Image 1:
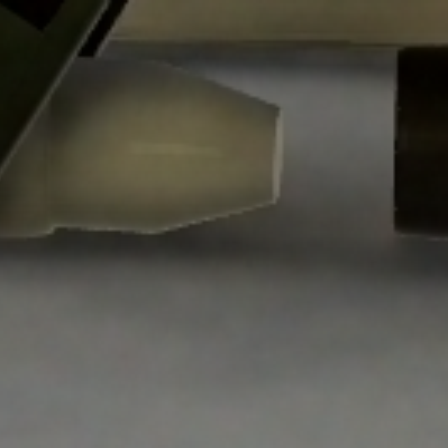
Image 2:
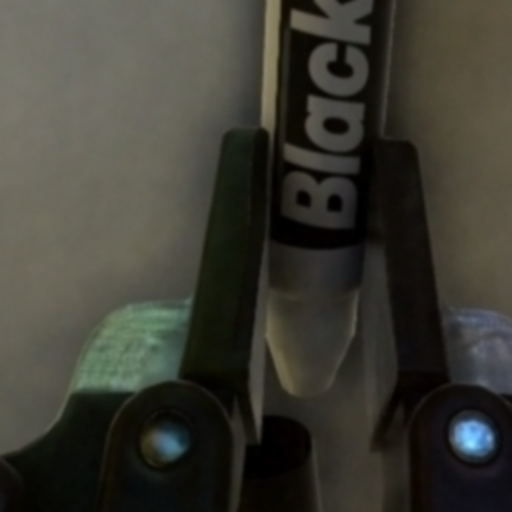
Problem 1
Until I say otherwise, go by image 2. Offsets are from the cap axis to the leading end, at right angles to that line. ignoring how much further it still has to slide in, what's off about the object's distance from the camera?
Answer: it's too far

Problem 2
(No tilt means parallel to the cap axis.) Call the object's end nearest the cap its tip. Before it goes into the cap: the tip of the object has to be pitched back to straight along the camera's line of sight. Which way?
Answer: Toward the lens

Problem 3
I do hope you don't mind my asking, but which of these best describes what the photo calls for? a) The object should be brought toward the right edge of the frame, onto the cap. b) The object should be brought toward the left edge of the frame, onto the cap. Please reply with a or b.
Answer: b

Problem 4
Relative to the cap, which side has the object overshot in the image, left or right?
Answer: Right

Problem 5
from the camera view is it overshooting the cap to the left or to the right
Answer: to the right

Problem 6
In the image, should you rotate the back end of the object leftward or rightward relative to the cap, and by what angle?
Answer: Leftward, 4.5°
